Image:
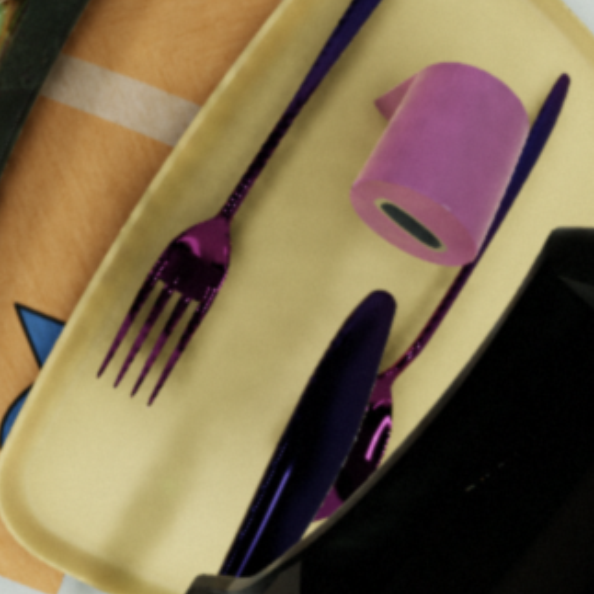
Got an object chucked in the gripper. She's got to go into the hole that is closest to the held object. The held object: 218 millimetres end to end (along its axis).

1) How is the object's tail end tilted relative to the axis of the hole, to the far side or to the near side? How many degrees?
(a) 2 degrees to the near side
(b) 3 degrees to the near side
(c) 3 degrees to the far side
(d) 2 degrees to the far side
d
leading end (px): (387, 291)
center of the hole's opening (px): (411, 226)
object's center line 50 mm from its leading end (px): (300, 473)
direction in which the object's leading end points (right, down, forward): [0.44, -0.89, 0.07]
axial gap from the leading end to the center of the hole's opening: 18.2 mm
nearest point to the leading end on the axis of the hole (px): (380, 284)
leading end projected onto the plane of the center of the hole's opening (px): (417, 233)
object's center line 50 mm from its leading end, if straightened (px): (286, 466)
